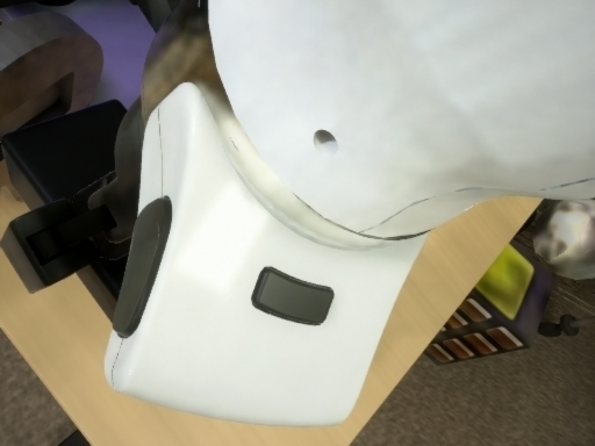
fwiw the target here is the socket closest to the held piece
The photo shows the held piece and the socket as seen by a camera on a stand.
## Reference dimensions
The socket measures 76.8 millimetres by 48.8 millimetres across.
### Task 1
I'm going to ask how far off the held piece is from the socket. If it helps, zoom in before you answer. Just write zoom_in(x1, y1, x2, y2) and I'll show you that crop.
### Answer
zoom_in(0, 20, 210, 230)
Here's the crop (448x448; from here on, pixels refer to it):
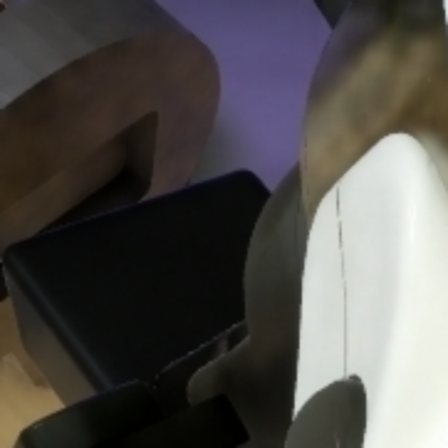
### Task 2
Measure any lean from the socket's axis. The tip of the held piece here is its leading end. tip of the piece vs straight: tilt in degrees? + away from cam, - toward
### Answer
+18°
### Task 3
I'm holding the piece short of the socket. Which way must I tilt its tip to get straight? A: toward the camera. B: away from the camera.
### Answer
A
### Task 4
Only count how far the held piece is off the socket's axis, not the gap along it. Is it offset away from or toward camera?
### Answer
Toward
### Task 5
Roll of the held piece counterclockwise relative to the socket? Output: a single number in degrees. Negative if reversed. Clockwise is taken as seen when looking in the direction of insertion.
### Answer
-2
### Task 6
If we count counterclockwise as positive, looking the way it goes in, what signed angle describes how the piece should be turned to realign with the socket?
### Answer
2°
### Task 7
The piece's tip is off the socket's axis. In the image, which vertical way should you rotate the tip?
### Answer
Down
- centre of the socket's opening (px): [61, 217]
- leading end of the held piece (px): [134, 251]
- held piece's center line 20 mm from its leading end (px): [171, 298]
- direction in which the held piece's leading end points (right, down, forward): [-0.65, -0.73, 0.23]
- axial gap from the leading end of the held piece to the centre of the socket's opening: 26 mm
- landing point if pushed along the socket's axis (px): [62, 192]
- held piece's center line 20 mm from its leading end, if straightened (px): [188, 296]
